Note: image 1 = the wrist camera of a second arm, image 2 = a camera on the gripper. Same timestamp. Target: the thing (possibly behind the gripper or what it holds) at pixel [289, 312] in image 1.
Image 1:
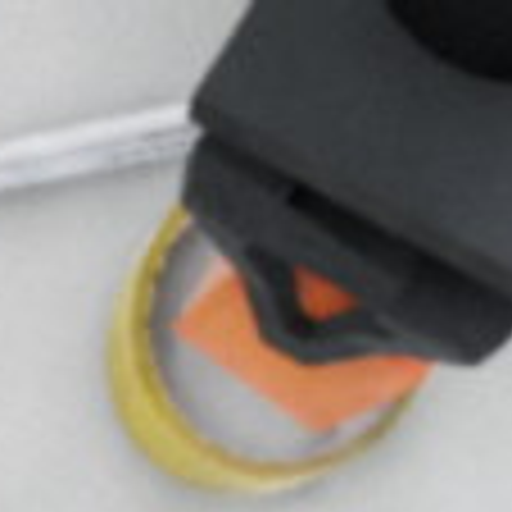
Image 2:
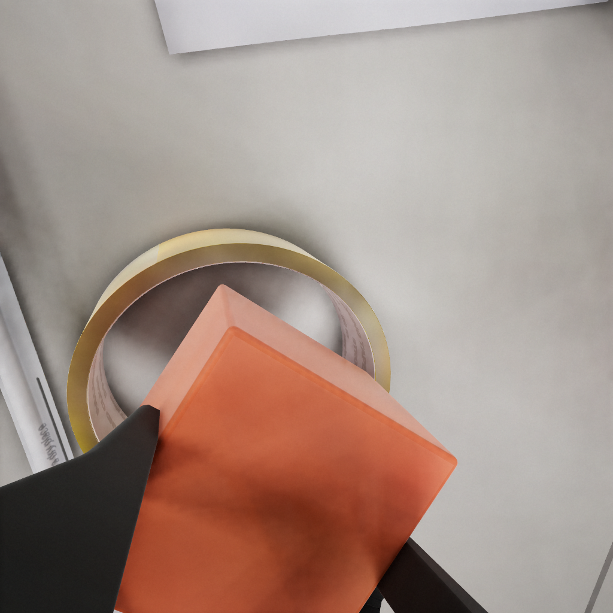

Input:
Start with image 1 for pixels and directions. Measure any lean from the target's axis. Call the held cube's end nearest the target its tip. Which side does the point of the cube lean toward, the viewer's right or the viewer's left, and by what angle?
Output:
The viewer's left, 6°
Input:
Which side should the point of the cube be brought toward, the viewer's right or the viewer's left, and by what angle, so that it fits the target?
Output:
The viewer's right, 6°
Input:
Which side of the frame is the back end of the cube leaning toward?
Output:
Right
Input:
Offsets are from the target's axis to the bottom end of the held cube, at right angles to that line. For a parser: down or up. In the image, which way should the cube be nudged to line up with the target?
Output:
up
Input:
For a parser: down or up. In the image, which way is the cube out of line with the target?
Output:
down
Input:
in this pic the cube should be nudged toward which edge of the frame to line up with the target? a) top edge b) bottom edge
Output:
a
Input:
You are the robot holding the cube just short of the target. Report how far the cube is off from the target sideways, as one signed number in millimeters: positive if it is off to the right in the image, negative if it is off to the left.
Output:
-1.3 mm
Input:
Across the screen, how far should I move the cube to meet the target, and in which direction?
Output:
1.3 mm to the right
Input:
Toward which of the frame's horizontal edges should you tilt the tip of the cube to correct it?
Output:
Toward the top edge
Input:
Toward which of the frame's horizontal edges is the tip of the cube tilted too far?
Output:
Toward the bottom edge
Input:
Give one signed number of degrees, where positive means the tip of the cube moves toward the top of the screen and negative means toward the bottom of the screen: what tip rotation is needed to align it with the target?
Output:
2
